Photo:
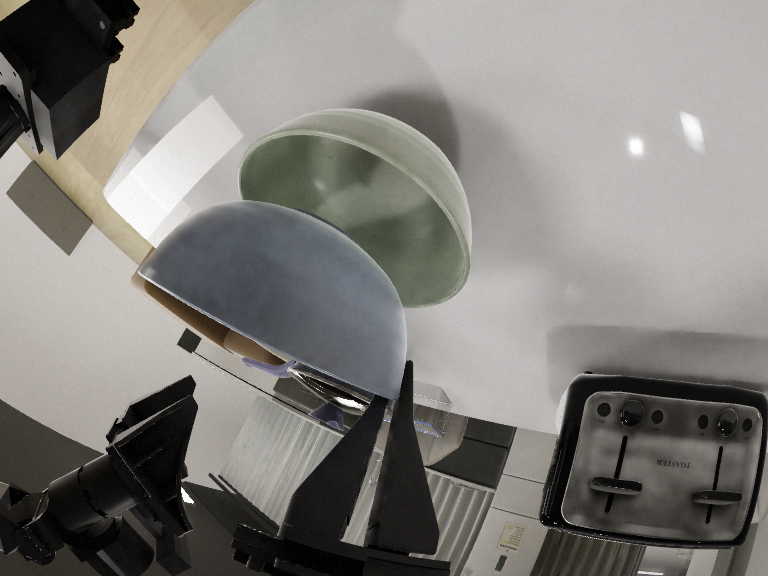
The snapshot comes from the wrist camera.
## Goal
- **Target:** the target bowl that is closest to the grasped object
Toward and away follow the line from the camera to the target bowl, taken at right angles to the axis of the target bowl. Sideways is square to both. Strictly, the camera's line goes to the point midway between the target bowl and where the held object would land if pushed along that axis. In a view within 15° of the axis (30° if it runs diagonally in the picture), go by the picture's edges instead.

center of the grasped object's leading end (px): (317, 237)
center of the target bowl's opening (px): (343, 238)
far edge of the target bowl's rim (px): (316, 278)
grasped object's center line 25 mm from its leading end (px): (294, 280)
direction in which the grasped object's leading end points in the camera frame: [0.39, -0.87, 0.30]
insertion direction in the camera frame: [0.37, -0.82, 0.44]
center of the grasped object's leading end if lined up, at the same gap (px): (337, 248)
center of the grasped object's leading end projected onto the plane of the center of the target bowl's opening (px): (322, 228)
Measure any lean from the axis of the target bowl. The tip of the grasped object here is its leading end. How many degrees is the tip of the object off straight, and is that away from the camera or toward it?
8°, toward the camera
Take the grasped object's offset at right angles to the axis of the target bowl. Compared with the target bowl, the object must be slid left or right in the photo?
Right
